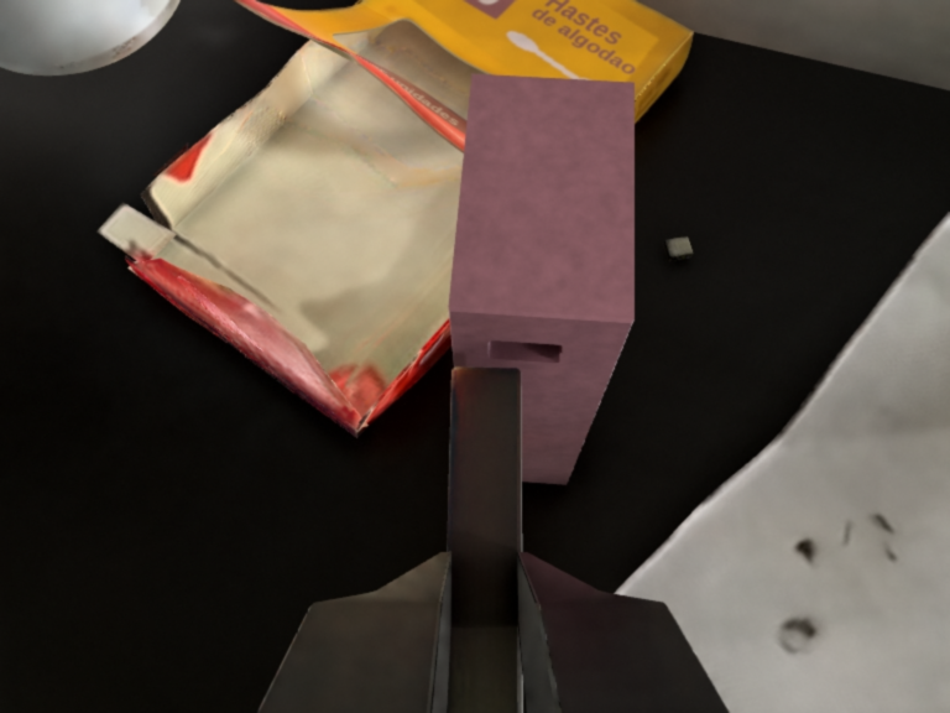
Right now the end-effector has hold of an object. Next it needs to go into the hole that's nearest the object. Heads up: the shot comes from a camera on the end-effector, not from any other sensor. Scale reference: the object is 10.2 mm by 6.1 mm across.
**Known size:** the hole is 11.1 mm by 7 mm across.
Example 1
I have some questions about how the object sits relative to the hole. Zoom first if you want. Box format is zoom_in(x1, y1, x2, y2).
zoom_in(340, 260, 710, 630)
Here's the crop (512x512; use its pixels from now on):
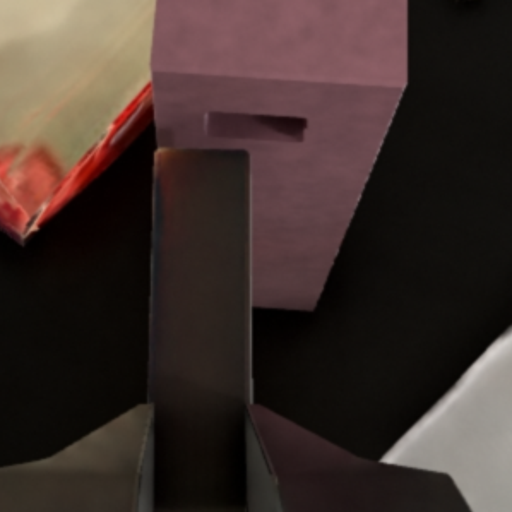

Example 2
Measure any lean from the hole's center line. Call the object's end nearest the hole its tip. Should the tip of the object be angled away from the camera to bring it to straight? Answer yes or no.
yes

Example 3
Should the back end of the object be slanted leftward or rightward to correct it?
It should be slanted leftward.

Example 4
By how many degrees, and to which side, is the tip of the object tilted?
4° to the left

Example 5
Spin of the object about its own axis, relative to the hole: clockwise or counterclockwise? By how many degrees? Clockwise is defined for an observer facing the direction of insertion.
Clockwise, 1°
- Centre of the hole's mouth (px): (256, 127)
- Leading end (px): (202, 155)
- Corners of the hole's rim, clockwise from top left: (205, 110), (310, 118), (304, 143), (204, 136)
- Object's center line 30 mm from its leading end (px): (198, 445)
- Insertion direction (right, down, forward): [0.08, -0.92, 0.38]
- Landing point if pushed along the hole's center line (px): (204, 123)
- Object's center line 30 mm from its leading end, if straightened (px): (179, 443)
